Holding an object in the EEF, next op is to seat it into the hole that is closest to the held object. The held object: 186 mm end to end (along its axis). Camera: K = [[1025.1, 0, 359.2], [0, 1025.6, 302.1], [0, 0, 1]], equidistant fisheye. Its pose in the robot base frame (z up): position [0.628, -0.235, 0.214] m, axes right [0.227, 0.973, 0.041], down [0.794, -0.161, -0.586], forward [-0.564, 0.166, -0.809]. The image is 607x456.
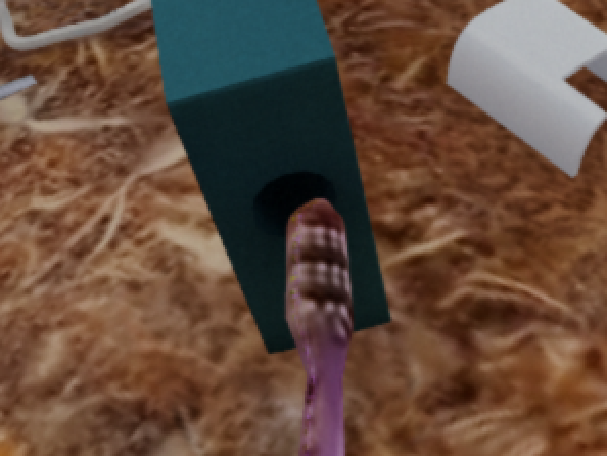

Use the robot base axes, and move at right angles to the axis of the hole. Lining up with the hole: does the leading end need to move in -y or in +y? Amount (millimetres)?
-y, 4.2 mm

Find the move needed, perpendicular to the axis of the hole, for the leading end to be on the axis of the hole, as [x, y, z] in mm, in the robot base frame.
[0.0, -4.2, -2.4]

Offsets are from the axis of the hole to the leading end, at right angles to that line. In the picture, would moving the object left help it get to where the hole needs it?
Yes

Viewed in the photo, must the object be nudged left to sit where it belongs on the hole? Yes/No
Yes

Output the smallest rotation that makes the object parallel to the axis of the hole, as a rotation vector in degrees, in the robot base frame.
[0, -2, 12]

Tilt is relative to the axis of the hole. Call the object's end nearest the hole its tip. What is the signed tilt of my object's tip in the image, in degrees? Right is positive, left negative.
12.0°

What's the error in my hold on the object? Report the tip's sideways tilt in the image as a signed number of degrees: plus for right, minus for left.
12.0°

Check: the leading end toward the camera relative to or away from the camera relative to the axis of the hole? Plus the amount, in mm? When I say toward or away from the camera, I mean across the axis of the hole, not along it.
Toward, 1.6 mm

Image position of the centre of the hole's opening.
(292, 205)

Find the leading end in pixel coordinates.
(316, 209)

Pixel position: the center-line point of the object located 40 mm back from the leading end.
(316, 384)

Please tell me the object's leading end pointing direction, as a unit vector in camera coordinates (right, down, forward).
[-0.02, -0.83, 0.56]

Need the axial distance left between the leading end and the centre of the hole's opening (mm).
4.3 mm
